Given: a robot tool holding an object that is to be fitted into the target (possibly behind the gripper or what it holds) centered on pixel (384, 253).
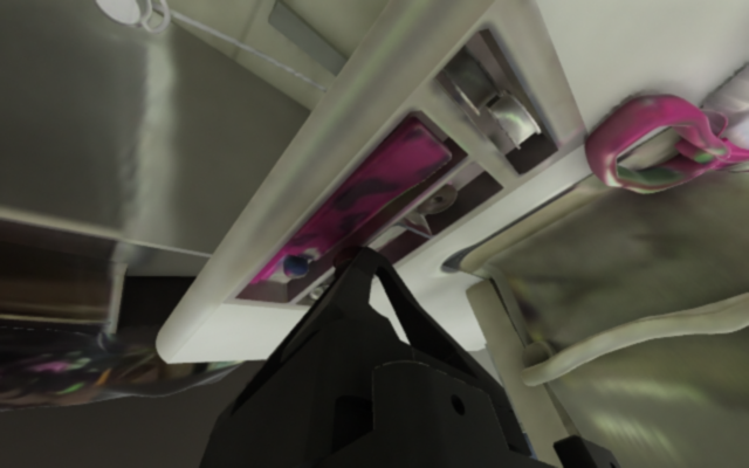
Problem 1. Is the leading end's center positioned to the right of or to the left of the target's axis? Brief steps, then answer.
Leading end at (352, 259), target at (384, 253)
Gap along the axis ≈ 4.0 mm
Pushed straight in, it lands at (351, 253)
Its miss has a component of 32.7 px to the left
Scale that way ≈ 1.83 px/mm
Offset = 32.7 / 1.83 = 17.9 mm
Final answer: left

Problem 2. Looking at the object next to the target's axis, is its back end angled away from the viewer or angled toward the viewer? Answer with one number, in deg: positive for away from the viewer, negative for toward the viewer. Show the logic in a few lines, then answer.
If it were straight, the object would be seen about 60° from end-on
It's seen about 48° from end-on
Its back end leans 60 - 48 = 12° toward the viewer, so its leading end points away from the viewer
Final answer: -12

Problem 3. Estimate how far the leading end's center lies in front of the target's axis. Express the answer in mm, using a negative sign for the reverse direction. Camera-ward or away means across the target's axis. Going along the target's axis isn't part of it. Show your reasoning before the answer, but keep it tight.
Leading end at (352, 259), target at (384, 253)
Gap along the axis ≈ 4.0 mm
Pushed straight in, it lands at (351, 253)
Its miss has a component of 7.9 px toward the viewer
Scale that way ≈ 0.93 px/mm
Offset = 7.9 / 0.93 = 8.5 mm
Final answer: 8.5
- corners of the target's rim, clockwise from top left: (340, 267), (395, 223), (430, 238), (377, 275)
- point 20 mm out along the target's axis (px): (394, 285)
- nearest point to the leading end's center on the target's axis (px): (386, 259)
